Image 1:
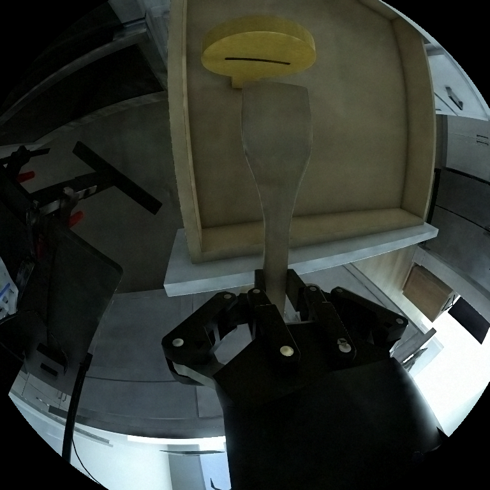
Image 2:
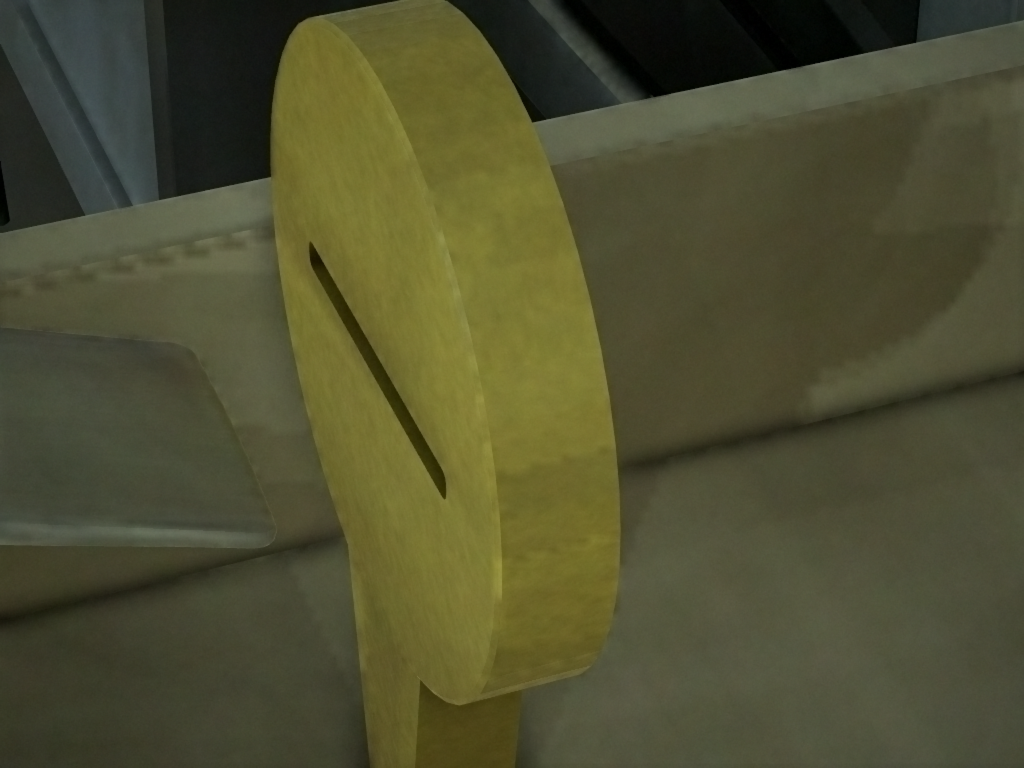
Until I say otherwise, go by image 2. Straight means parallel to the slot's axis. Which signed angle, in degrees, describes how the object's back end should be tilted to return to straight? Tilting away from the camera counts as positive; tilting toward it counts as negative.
+4°
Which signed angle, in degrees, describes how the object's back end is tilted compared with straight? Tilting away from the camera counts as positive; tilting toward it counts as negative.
-4°
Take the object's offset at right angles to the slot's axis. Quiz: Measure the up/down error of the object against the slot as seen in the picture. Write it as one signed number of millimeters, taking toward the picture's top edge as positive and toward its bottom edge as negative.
-6.4 mm
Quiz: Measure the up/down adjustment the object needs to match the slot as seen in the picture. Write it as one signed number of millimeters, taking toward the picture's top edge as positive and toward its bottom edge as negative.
+6.4 mm
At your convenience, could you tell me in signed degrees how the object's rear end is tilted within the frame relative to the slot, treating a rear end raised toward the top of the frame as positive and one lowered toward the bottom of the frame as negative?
+15°
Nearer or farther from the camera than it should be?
nearer
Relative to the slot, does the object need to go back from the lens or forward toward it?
Back from the lens, 12.3 mm.
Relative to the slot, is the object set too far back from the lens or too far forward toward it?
Too far forward toward the lens, 12.3 mm.
